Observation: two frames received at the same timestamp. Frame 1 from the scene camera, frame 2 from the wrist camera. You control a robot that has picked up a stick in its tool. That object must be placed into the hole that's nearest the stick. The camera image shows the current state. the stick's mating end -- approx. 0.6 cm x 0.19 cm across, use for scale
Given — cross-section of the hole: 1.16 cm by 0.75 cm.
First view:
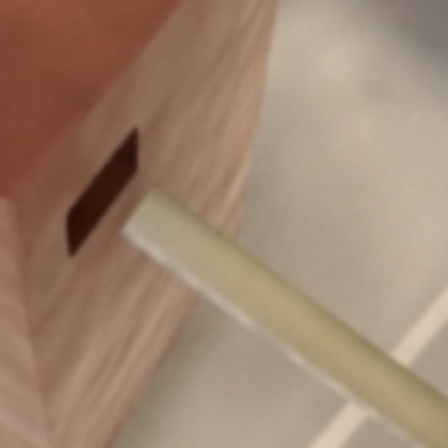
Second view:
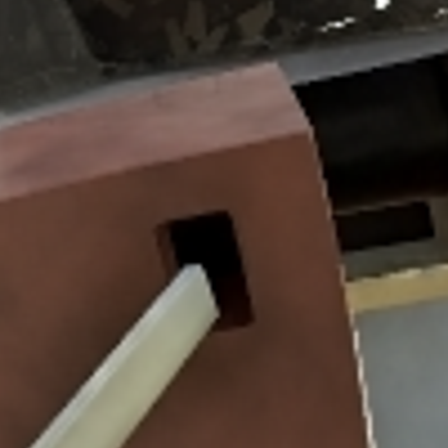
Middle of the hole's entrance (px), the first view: x=104, y=191
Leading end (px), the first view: x=135, y=206
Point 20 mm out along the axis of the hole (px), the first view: x=304, y=293
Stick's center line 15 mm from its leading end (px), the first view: x=273, y=298
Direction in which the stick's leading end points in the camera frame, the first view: [-0.83, -0.56, -0.04]
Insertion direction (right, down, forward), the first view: [-0.88, -0.39, 0.26]
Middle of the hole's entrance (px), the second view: x=205, y=275
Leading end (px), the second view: x=201, y=291
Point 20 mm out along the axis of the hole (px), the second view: x=208, y=363
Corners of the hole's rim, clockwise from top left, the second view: x=151, y=224, x=229, y=208, x=256, y=324, x=181, y=338
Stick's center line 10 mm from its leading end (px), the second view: x=166, y=344
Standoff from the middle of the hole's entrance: 3.2 mm
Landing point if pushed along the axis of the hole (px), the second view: x=201, y=279
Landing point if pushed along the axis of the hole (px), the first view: x=106, y=191
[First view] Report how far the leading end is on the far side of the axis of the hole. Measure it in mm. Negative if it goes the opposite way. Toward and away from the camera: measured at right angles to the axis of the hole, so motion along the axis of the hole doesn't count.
+0.6
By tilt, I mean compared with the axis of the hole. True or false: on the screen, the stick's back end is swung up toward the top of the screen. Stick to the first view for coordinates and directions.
False
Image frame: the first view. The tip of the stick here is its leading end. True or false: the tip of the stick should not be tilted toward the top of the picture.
True
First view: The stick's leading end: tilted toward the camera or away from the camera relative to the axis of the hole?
Toward
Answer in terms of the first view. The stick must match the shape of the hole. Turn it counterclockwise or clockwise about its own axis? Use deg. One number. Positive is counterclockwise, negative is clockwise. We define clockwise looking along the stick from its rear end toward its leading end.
-6
